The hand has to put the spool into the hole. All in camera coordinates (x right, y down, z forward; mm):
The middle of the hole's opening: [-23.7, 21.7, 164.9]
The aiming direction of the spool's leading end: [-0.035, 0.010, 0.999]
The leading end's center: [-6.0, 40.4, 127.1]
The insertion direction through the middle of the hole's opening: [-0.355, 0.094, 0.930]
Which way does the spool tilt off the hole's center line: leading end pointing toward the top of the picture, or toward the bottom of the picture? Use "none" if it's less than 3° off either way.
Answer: up
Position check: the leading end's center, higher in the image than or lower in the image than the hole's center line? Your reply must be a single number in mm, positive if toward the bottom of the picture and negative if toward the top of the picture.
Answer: +22
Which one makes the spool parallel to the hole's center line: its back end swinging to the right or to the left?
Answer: right
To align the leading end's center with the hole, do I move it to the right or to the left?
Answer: left
